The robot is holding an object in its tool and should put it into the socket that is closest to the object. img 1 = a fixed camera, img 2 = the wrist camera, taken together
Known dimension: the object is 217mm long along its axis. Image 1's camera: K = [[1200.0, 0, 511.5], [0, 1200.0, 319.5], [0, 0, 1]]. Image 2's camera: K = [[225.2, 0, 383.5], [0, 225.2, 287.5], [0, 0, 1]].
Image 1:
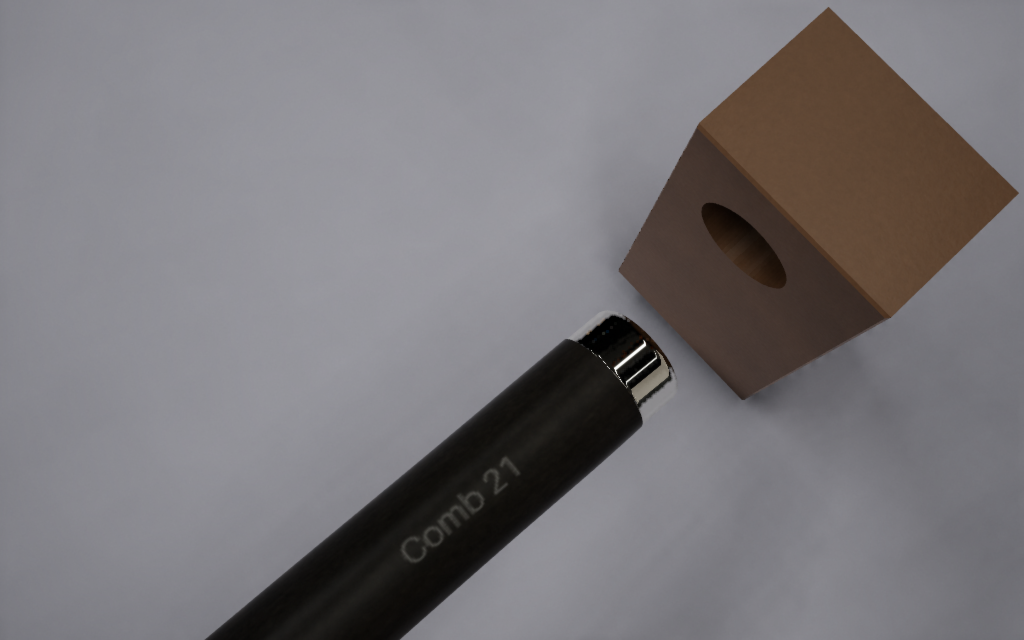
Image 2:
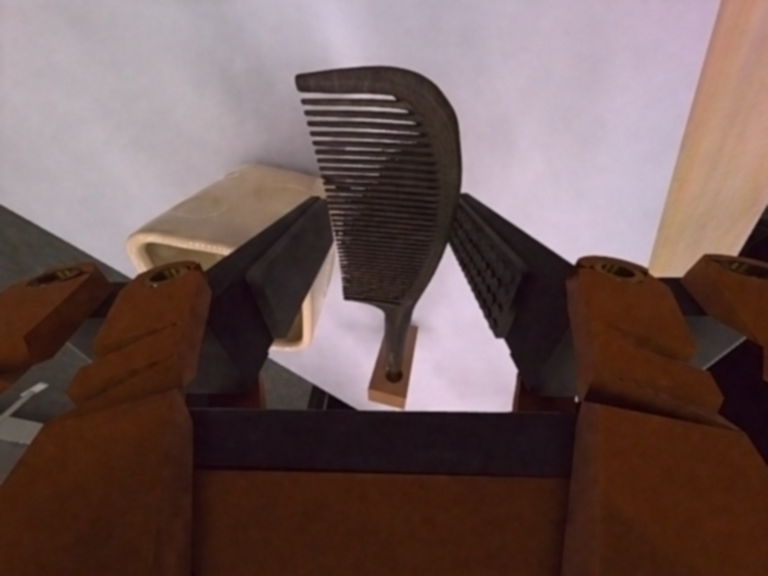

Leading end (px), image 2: (393, 364)
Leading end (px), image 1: (642, 349)
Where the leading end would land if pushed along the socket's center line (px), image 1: (752, 247)
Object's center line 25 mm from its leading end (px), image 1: (530, 445)
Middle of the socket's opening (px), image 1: (743, 245)
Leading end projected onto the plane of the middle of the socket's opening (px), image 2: (392, 376)
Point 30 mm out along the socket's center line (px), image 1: (617, 362)
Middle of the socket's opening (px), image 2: (393, 374)
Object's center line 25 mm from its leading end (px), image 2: (394, 354)

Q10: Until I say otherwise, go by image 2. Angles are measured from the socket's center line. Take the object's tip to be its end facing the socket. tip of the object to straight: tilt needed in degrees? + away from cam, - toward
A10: -7.3°

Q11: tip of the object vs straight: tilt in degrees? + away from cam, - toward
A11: +7.3°

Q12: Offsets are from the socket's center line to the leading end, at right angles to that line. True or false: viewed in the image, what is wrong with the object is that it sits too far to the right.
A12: False

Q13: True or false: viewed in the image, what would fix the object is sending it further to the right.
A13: True

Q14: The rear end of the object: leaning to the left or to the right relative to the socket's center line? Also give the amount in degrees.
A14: 1.0° right

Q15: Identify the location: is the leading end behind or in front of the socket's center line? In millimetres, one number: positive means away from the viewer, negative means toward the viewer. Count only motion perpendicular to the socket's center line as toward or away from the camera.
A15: -2.8

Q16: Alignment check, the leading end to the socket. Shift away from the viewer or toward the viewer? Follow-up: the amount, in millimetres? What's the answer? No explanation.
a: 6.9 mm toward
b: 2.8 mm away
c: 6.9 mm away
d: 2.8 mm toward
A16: b
